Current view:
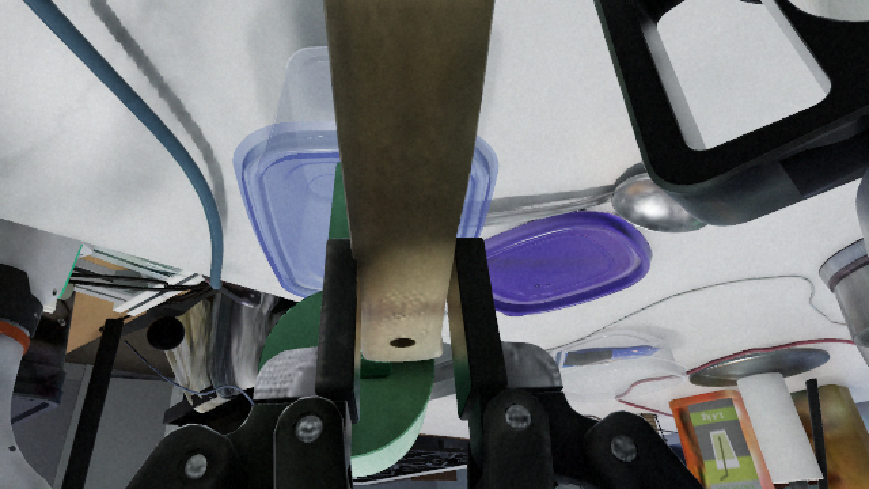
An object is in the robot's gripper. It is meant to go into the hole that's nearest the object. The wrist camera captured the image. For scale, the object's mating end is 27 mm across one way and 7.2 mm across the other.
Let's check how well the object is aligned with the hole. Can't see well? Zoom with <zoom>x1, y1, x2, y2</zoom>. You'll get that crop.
<zoom>160, 120, 520, 480</zoom>
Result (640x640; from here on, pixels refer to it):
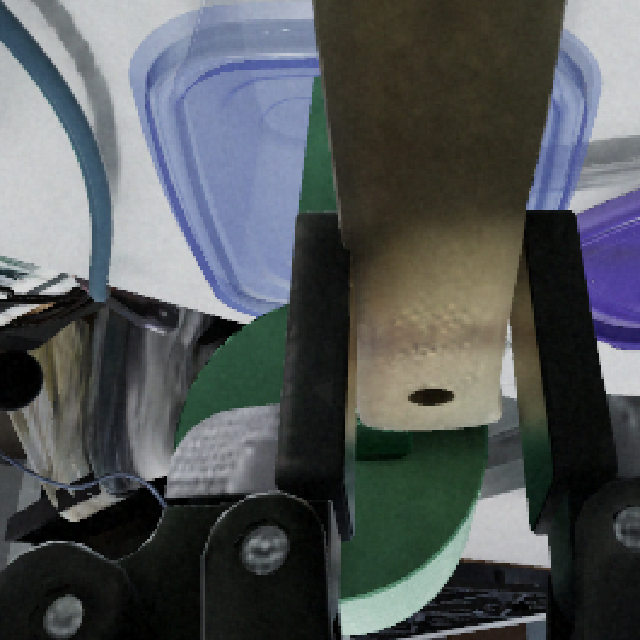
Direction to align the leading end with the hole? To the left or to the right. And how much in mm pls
Left, 19.2 mm
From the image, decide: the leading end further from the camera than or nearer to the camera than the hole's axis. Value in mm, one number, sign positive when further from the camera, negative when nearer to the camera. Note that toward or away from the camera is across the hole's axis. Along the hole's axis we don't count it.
+0.2
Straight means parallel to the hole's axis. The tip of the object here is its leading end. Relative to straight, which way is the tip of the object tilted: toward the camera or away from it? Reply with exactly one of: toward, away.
toward
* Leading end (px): (431, 416)
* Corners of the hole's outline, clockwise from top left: (254, 412), (411, 405), (413, 459), (251, 467)
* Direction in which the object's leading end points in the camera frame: [-0.06, 0.53, 0.85]
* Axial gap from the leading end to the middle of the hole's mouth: 3.7 mm
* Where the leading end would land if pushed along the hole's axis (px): (431, 421)
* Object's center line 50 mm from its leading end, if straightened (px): (437, 311)
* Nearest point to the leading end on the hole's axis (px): (331, 430)
